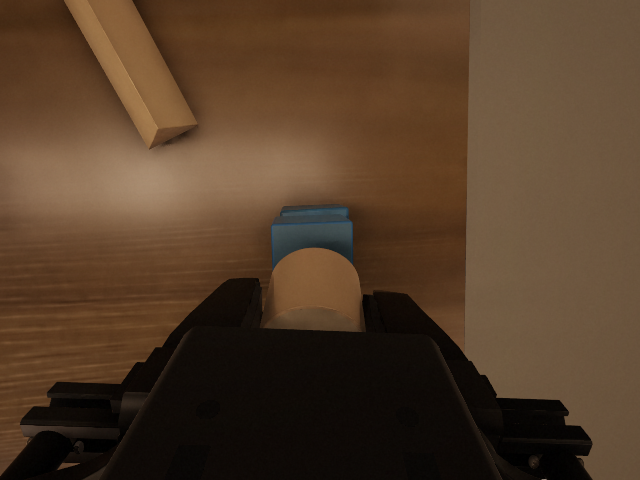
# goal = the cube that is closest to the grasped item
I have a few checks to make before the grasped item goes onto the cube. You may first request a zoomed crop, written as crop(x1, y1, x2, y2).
crop(230, 170, 410, 350)
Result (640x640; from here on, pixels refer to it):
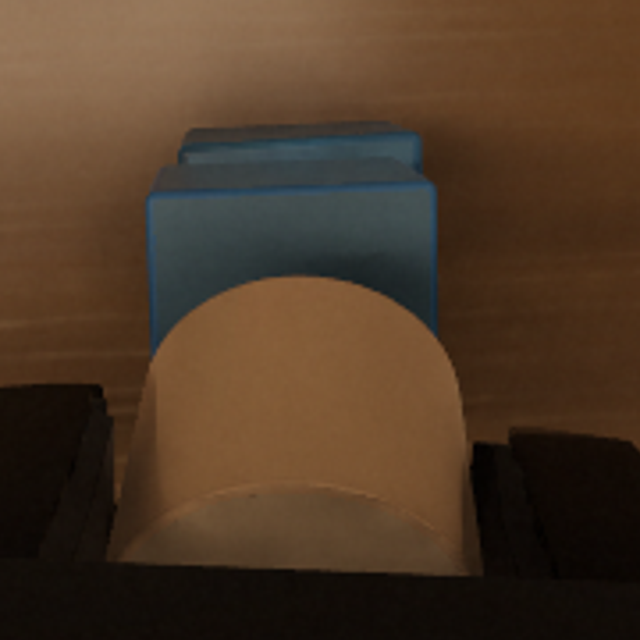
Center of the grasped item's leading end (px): (301, 410)
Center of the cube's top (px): (295, 327)
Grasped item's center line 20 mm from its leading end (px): (296, 558)
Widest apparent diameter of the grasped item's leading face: 316 px
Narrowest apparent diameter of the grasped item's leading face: 258 px
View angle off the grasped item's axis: 36°
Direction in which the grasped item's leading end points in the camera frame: [0.01, -0.48, 0.88]
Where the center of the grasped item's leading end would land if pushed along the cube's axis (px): (295, 386)

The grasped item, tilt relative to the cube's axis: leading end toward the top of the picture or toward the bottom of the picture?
Up

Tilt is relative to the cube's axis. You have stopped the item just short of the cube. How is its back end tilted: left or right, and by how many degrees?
Left, 5°

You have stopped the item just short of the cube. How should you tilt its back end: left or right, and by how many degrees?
Right, 5°

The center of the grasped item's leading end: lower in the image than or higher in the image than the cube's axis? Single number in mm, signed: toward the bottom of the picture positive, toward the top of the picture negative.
6
